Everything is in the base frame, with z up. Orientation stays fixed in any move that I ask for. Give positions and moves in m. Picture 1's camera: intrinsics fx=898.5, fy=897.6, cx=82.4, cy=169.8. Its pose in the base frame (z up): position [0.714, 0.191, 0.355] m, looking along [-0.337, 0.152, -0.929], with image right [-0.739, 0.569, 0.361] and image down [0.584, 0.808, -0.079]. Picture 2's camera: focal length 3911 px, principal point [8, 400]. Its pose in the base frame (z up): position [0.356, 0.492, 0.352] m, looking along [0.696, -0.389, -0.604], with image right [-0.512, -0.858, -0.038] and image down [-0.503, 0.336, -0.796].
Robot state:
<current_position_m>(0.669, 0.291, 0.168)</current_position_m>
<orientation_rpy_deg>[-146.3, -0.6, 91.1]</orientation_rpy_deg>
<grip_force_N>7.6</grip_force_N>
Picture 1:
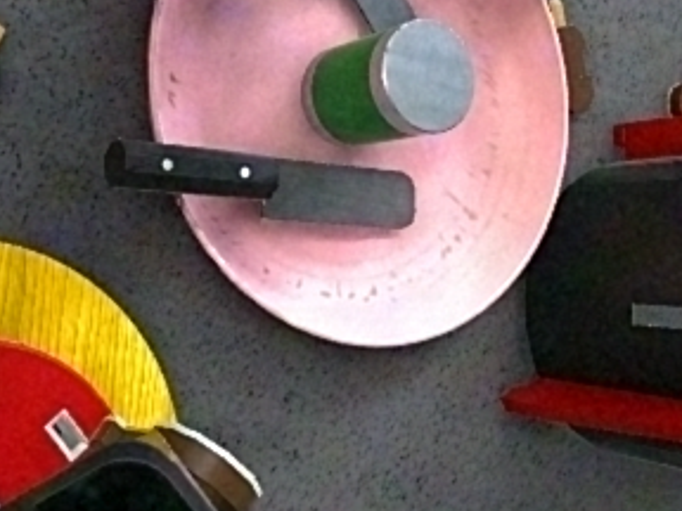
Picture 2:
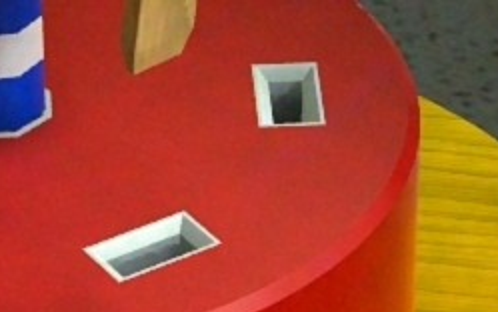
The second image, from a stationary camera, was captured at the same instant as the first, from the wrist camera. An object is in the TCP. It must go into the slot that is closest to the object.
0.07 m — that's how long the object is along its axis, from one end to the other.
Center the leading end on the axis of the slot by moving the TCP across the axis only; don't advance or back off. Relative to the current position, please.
(0.000, 0.001, 0.000)
